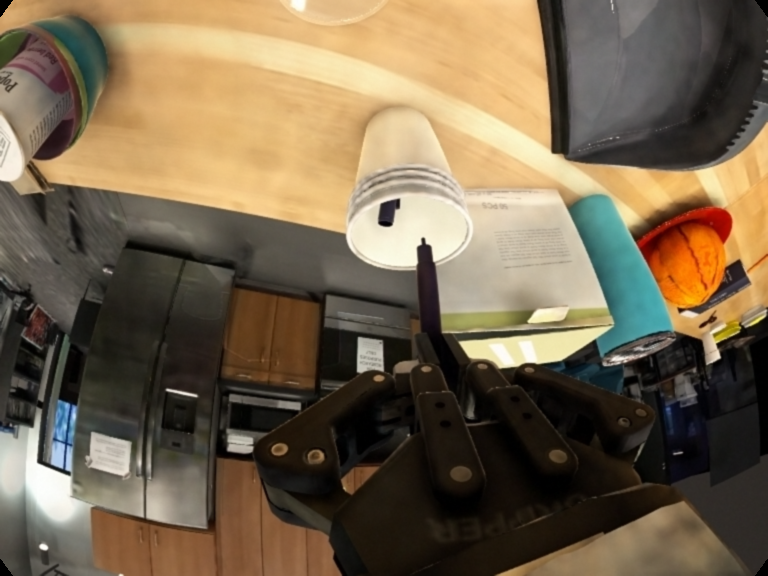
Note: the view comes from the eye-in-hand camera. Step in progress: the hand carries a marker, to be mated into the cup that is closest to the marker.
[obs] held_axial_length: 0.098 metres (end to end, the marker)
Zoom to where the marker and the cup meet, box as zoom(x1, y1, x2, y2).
zoom(240, 70, 530, 360)
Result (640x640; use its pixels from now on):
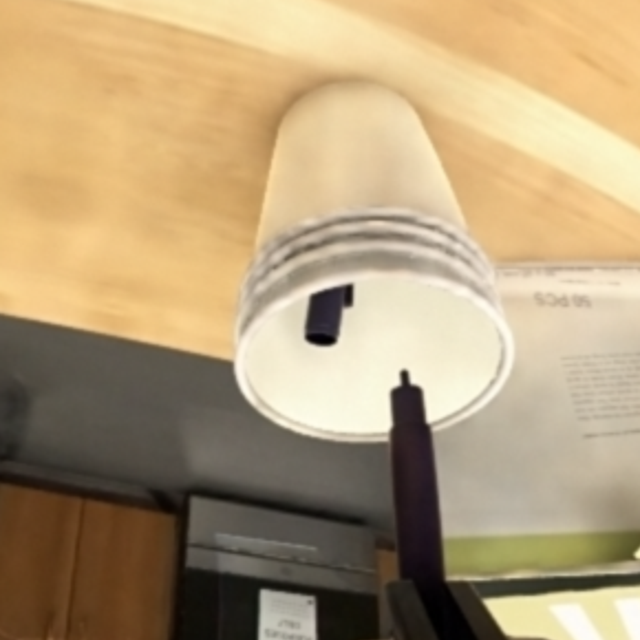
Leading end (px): [404, 369]
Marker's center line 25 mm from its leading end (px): [411, 451]
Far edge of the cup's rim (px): [384, 439]
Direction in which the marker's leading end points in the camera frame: [-0.02, -0.91, 0.41]
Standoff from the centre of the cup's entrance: 0.34 cm
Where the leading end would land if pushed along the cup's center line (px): [402, 360]
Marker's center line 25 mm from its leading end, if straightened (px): [413, 448]

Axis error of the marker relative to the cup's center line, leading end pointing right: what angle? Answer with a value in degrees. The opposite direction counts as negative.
+1

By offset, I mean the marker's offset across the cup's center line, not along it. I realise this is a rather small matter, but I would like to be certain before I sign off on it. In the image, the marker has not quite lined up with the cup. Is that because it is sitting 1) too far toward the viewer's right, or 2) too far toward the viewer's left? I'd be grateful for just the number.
1

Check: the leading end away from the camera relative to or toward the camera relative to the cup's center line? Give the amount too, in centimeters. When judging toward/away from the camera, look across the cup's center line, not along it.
Toward, 0.41 cm

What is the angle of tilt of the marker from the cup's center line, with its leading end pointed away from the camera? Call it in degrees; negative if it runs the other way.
-4

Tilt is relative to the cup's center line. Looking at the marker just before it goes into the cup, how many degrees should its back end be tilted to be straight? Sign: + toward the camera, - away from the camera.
+4°
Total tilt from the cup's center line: 4 degrees
